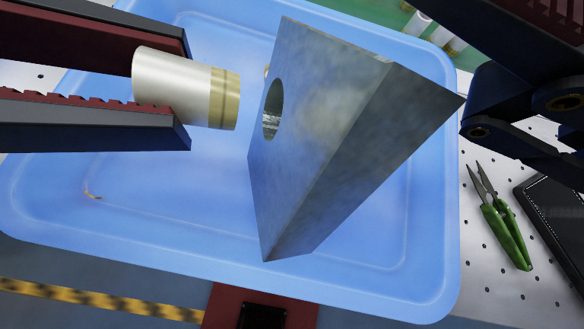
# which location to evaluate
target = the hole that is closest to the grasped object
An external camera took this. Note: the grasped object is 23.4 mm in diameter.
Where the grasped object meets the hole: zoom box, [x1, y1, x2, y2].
[110, 0, 310, 200]
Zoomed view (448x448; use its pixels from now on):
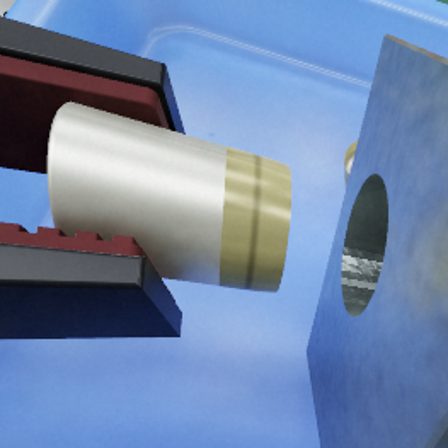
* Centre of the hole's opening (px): (361, 248)
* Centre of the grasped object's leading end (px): (280, 231)
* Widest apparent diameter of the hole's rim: 144 px
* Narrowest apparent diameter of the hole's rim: 42 px
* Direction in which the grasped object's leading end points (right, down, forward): [0.89, 0.05, 0.45]
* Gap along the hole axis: 15.6 mm
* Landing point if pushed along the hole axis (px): (358, 248)
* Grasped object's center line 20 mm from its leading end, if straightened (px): (154, 204)
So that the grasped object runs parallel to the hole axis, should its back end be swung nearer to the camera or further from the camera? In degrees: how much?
Further, 1°
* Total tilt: 1°
